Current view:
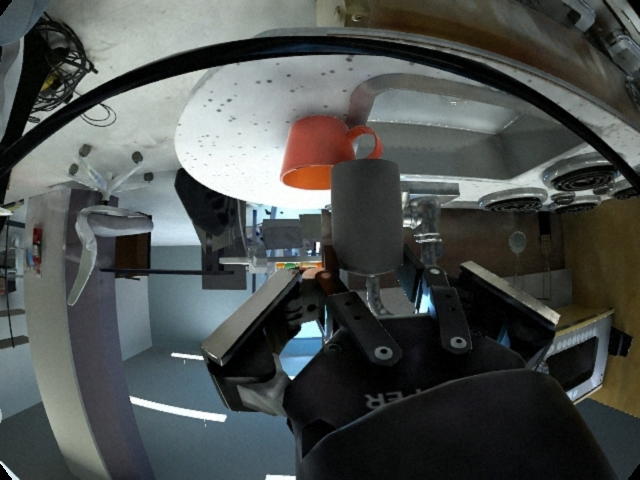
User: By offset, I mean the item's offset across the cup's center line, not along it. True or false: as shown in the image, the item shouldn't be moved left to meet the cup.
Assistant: False
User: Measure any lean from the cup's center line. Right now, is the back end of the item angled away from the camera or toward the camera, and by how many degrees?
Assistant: Away from the camera, 4 degrees
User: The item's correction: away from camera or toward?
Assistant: Away from the camera.
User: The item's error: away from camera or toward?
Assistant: Toward the camera.
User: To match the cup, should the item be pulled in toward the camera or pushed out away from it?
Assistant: Pushed out
